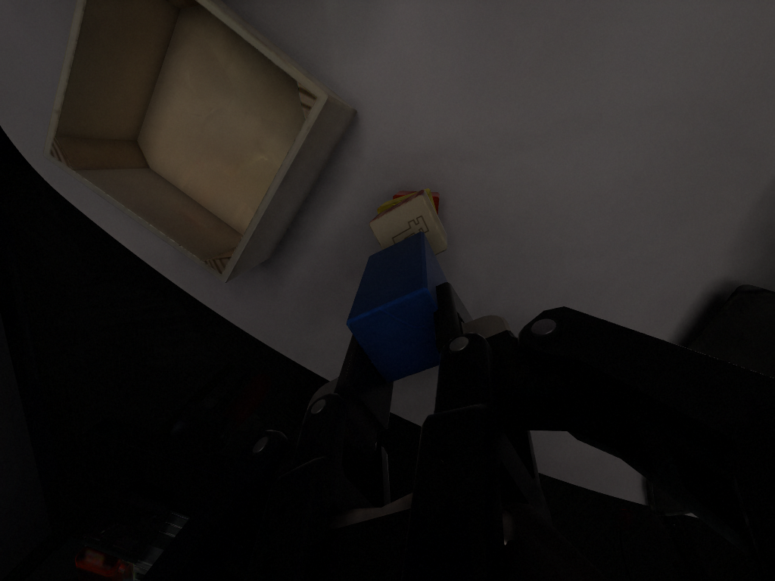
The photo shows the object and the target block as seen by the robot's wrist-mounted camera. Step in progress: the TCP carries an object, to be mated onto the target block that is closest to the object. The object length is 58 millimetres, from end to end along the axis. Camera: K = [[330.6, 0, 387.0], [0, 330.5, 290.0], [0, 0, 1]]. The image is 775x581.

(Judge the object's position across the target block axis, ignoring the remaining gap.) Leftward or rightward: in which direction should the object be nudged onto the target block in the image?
Leftward
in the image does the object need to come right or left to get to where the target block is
left
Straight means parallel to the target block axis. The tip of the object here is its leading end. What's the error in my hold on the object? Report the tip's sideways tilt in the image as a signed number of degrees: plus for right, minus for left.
-6°
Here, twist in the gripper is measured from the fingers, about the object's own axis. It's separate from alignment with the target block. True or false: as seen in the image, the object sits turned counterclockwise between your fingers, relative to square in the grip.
False
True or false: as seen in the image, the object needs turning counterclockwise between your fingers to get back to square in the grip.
True
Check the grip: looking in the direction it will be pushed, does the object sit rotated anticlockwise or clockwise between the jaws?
It sits rotated clockwise between the jaws.
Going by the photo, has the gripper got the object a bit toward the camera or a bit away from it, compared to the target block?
A bit away from the camera, 13.4 mm.
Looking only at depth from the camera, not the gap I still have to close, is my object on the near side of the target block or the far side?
It's on the far side.
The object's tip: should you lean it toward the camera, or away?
away
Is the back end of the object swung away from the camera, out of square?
Yes
